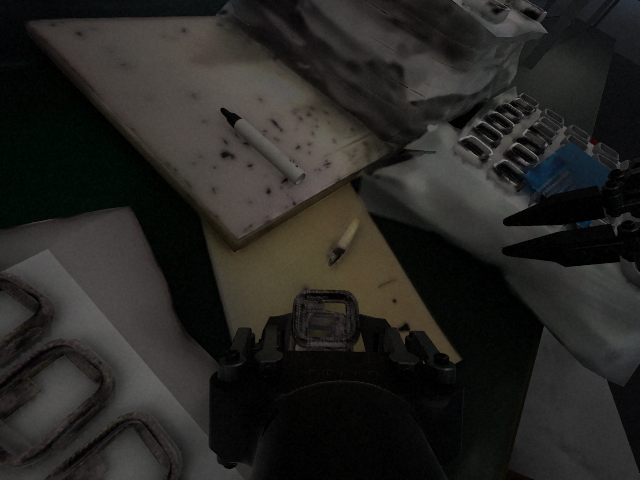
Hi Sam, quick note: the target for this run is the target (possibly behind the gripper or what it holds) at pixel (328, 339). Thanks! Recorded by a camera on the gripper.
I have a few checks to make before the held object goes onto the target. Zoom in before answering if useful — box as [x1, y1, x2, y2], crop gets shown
[260, 260, 400, 400]
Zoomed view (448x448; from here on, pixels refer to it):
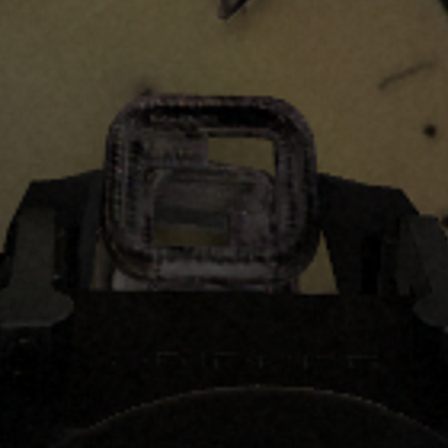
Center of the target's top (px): x=220, y=254
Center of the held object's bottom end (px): x=209, y=195
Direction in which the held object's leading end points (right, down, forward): [-0.03, 0.64, 0.77]
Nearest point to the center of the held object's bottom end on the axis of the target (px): x=236, y=239
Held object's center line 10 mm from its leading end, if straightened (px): x=223, y=179
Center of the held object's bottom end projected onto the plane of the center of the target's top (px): x=195, y=211
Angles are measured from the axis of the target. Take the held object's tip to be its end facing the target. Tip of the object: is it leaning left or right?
Right.
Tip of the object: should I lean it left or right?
Left.
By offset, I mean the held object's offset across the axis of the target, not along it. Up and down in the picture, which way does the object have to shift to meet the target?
Down
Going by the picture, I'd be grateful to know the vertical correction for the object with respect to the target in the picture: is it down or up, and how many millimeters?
Down, 9.8 mm
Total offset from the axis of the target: 11.6 mm
